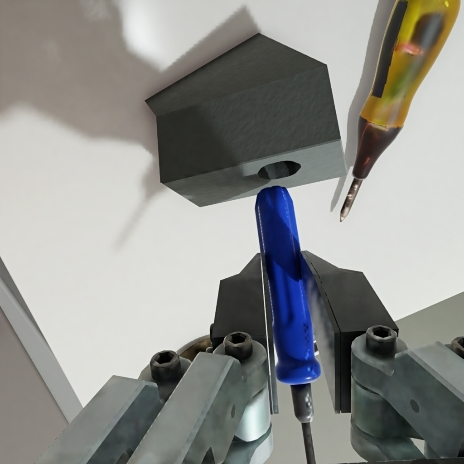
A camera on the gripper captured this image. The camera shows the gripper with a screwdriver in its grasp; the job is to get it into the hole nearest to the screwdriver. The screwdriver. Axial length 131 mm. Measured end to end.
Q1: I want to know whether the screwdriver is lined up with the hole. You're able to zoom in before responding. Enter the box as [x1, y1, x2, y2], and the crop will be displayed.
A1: [150, 130, 340, 320]
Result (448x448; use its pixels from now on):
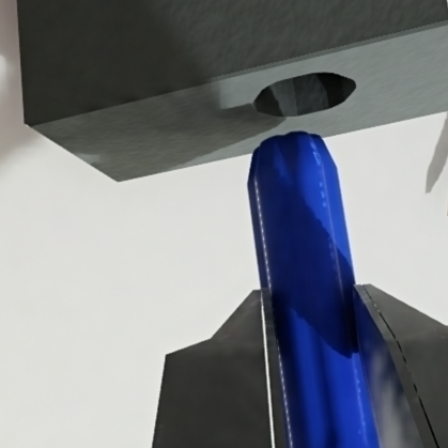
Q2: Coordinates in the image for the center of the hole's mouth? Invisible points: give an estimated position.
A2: x=304, y=95
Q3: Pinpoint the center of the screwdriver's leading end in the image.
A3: x=287, y=139
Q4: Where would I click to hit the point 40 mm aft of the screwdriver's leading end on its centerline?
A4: x=324, y=397
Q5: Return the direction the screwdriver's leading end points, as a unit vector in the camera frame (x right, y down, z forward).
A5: [-0.11, -0.97, 0.23]
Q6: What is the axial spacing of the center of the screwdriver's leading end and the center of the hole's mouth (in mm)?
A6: 5.7 mm
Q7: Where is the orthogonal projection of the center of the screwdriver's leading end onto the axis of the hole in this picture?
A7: x=308, y=130
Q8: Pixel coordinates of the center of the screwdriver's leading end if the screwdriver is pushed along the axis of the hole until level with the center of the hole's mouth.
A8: x=282, y=105
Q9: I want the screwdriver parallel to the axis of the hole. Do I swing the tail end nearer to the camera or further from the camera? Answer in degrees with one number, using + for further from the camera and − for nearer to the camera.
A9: -1
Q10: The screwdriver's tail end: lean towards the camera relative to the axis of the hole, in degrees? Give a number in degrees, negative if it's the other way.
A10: -1
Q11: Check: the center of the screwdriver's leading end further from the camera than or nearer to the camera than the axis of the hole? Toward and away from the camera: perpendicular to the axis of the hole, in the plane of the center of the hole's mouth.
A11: Further
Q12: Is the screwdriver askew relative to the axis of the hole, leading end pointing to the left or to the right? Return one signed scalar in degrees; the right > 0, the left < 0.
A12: -1
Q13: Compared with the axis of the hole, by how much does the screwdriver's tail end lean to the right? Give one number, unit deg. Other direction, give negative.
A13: +1
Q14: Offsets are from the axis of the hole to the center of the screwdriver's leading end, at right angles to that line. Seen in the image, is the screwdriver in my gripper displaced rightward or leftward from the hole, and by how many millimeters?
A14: Leftward, 3.5 mm
